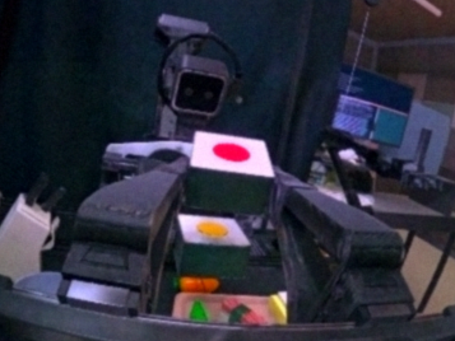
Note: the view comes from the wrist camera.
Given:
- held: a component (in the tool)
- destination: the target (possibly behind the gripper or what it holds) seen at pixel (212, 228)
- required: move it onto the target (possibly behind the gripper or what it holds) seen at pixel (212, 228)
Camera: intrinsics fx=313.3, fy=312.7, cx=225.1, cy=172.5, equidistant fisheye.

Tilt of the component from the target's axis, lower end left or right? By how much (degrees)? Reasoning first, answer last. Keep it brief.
Lower end at (224, 189)
20 mm back along its center line: (230, 155)
If it were straight, that would be at (231, 151)
The difference has a component of 0.2 px left
At about 2.06 px/mm, that's 0.2 / 2.06 = 0.1 mm
Its tail end leans asin(0.1 / 20) = 0° that way
=> 0 degrees
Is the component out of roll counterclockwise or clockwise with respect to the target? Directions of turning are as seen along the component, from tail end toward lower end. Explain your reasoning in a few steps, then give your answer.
Across its lower end, its midline runs from (187, 184) to (260, 194)
Matched to the target, that would run from (187, 188) to (258, 190)
So it's rolled about 10° clockwise
=> clockwise
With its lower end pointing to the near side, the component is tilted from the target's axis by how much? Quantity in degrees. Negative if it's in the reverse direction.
-18
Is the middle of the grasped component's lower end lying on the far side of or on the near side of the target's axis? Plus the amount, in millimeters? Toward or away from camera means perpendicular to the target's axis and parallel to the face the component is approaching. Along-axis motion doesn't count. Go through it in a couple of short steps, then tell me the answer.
Lower end at (224, 189), target at (212, 228)
Gap along the axis ≈ 27.4 mm
Pushed straight on, it lands at (214, 237)
Its miss has a component of 8.5 px to the near side
Scale that way ≈ 0.73 px/mm
Offset = 8.5 / 0.73 = 11.6 mm
=> near side, 11.6 mm
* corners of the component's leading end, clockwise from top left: (190, 166), (256, 175), (264, 217), (183, 207)
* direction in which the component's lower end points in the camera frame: [-0.16, 0.85, 0.50]
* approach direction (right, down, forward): [-0.19, 0.96, 0.22]
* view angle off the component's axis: 57 degrees
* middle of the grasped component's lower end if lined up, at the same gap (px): (221, 183)
